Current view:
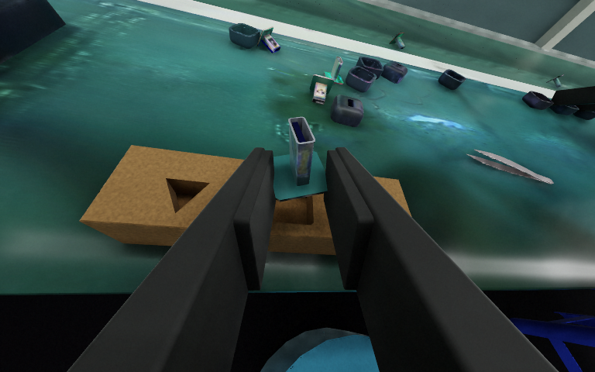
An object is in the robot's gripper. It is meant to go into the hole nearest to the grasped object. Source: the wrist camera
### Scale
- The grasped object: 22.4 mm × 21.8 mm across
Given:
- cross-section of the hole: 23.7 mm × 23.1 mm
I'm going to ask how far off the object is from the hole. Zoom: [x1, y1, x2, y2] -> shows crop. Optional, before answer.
[210, 100, 360, 250]
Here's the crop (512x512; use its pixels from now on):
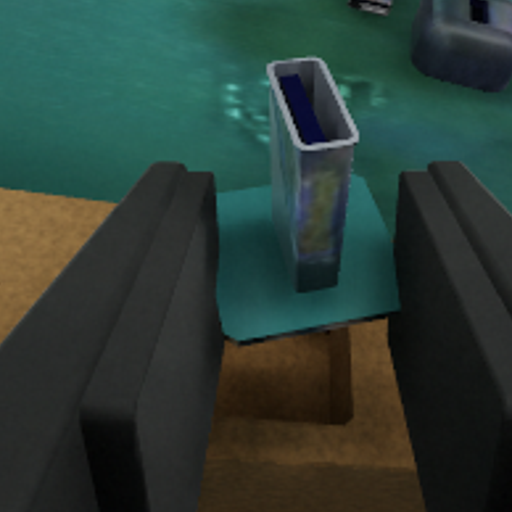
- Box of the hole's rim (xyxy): [189, 271, 353, 426]
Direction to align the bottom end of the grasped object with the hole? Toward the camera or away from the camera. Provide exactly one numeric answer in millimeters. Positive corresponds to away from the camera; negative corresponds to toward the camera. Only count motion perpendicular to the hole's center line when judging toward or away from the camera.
0.4
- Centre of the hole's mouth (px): [275, 345]
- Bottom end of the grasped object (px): [300, 261]
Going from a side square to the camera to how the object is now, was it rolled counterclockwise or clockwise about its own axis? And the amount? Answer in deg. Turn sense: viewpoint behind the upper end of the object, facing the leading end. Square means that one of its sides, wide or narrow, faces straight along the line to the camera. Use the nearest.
16 degrees counterclockwise
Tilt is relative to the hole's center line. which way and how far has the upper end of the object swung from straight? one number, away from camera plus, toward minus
+2°
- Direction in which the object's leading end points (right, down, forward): [-0.02, 0.61, 0.79]
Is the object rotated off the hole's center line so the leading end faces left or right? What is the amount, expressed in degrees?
11 degrees right
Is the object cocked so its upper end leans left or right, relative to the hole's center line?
Left
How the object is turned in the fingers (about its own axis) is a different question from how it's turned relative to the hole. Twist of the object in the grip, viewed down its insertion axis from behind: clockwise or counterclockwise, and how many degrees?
Counterclockwise 14°
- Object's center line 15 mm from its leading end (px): [304, 166]
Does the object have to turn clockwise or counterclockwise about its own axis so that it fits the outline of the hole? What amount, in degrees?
14 degrees clockwise
